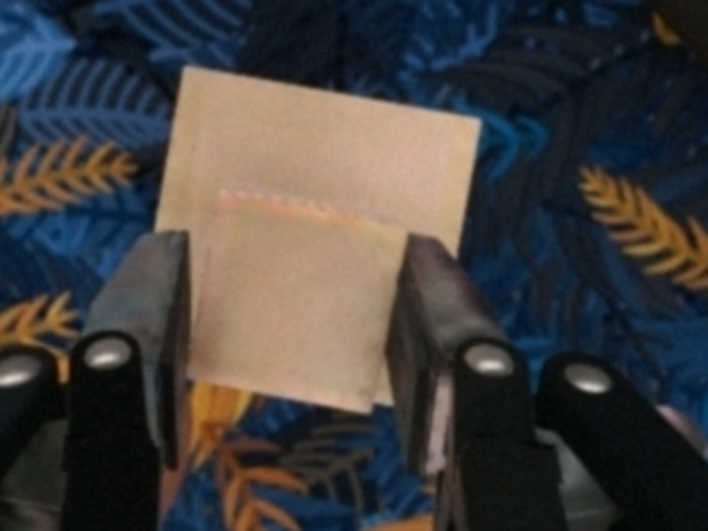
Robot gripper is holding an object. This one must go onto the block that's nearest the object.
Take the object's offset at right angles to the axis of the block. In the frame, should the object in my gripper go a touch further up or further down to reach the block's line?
up
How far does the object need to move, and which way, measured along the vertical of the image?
5.7 mm toward the top
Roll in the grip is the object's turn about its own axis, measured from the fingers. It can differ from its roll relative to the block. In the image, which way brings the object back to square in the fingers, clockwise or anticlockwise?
anticlockwise
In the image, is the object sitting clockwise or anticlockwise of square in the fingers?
clockwise
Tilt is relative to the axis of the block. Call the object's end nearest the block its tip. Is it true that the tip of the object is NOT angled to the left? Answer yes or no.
yes
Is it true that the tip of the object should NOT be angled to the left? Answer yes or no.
no
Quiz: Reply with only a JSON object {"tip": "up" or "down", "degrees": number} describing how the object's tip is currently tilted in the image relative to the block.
{"tip": "up", "degrees": 4}
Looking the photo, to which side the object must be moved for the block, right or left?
Right
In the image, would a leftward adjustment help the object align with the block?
No
